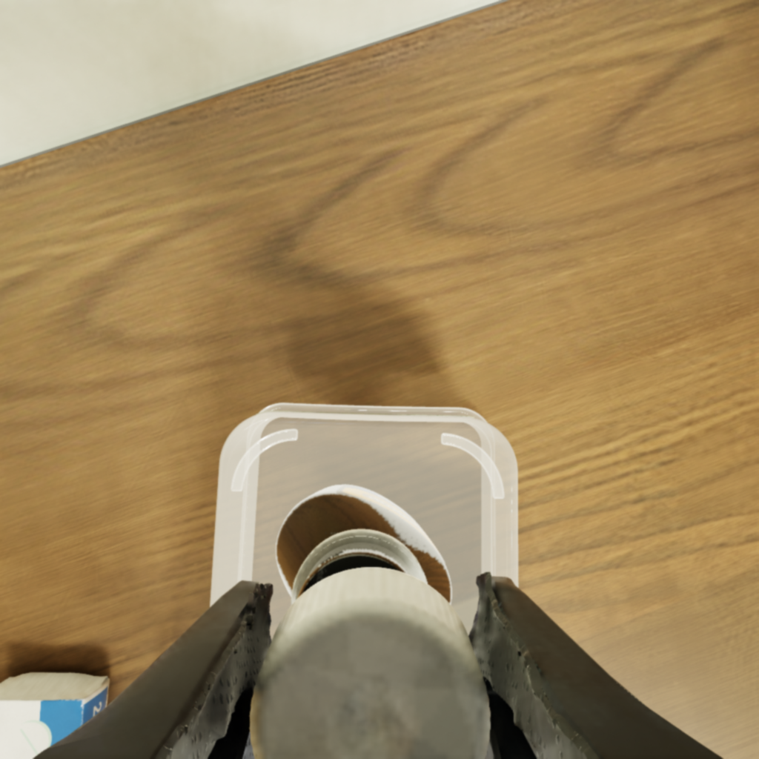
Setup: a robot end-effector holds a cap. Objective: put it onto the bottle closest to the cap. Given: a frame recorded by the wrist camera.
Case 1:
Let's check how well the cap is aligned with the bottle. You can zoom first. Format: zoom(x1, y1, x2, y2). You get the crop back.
zoom(230, 439, 550, 759)
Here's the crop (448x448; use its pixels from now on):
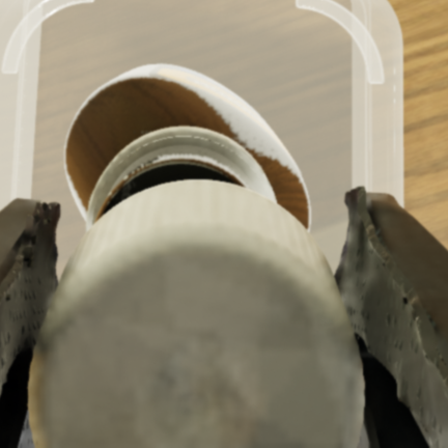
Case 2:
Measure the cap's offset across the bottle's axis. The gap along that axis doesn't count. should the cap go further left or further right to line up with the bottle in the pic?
further left
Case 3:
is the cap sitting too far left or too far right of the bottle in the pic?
too far right
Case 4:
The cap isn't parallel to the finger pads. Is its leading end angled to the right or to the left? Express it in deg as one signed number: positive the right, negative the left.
1
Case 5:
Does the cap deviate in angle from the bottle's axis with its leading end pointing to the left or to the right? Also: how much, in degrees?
0°
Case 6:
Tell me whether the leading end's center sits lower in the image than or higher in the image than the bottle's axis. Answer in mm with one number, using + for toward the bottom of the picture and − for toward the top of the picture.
0
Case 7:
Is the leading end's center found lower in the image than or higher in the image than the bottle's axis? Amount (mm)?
0 mm
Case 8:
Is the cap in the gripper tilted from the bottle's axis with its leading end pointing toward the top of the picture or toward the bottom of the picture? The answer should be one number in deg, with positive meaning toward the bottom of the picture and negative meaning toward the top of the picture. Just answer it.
-4
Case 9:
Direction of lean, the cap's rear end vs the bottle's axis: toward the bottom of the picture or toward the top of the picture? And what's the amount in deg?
down, 4°
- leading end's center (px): (197, 325)
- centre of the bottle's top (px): (180, 253)
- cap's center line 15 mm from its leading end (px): (196, 399)
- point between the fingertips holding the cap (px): (196, 240)
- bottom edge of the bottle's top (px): (180, 350)
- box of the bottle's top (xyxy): [89, 160, 271, 349]
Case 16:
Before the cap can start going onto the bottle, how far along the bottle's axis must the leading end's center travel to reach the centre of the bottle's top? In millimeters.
Unclear from nearly end-on: roughly 22 to 36 mm. A side view would settle it.
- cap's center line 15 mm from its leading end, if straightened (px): (195, 386)
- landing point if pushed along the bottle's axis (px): (199, 254)
